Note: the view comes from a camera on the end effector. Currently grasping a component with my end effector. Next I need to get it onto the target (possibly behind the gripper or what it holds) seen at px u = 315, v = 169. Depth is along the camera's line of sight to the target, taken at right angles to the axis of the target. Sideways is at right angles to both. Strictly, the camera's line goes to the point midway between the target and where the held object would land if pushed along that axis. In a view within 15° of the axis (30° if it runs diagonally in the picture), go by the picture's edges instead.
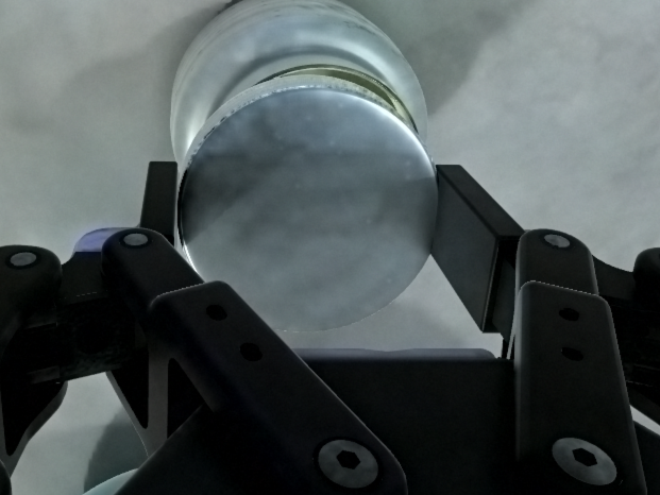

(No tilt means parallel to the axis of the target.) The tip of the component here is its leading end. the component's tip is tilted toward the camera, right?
no

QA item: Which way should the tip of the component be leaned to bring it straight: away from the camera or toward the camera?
The tip should be leaned 3.9° toward the camera.

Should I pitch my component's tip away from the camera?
No.

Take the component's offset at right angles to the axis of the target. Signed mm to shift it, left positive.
-6 mm
